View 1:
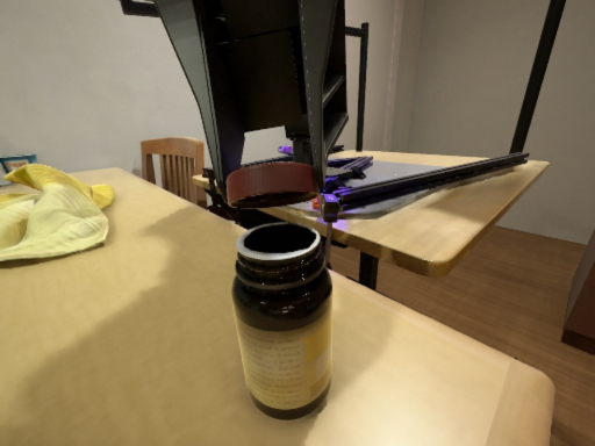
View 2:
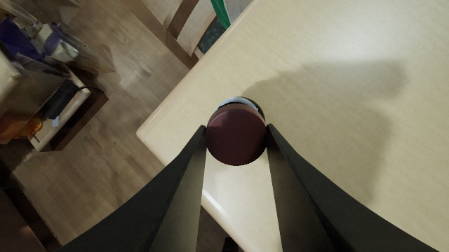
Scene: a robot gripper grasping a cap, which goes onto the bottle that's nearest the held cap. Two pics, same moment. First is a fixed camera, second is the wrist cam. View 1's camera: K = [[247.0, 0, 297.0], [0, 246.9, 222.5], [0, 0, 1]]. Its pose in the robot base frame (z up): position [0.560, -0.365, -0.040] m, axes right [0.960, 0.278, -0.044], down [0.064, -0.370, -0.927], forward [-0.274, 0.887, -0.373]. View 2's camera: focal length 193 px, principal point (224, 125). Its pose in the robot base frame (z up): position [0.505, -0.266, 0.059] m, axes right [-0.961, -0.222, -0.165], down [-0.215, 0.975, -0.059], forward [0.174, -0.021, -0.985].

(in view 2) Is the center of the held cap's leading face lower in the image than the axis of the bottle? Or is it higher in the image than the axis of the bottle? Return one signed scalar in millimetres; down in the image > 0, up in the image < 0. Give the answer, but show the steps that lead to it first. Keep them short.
Leading end at (236, 132), bottle at (235, 120)
Gap along the axis ≈ 13.7 mm
Pushed straight on, it lands at (238, 132)
Its miss has a component of 12.3 px down in the image
Scale that way ≈ 1.32 px/mm
Offset = 12.3 / 1.32 = 9.3 mm
Answer: 9.3
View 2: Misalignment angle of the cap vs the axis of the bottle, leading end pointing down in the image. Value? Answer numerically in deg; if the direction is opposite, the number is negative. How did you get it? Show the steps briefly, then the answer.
Leading end at (236, 132)
10 mm back along its center line: (236, 138)
If it were straight, that would be at (234, 131)
The difference has a component of 6.6 px down in the image
At about 1.58 px/mm, that's 6.6 / 1.58 = 4.2 mm
Its tail end leans asin(4.2 / 10) = 25° that way, so its leading end points up in the image
Answer: -25
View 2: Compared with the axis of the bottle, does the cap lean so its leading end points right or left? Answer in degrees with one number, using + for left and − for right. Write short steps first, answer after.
Leading end at (236, 132)
10 mm back along its center line: (236, 138)
If it were straight, that would be at (234, 131)
The difference has a component of 1.7 px right
At about 1.57 px/mm, that's 1.7 / 1.57 = 1.1 mm
Its tail end leans asin(1.1 / 10) = 6° that way, so its leading end points left
Answer: 6
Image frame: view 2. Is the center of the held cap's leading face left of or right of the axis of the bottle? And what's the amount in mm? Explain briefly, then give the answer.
Leading end at (236, 132), bottle at (235, 120)
Gap along the axis ≈ 13.7 mm
Pushed straight on, it lands at (238, 132)
Its miss has a component of 2.3 px right
Scale that way ≈ 1.32 px/mm
Offset = 2.3 / 1.32 = 1.7 mm
Answer: right, 1.7 mm
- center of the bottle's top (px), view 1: (278, 237)
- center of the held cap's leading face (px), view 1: (274, 201)
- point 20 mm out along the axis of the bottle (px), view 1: (274, 192)
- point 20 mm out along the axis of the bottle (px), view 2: (232, 117)
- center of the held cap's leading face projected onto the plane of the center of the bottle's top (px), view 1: (277, 228)
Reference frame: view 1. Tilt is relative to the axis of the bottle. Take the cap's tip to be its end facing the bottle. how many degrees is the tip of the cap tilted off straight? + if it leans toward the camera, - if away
+26°
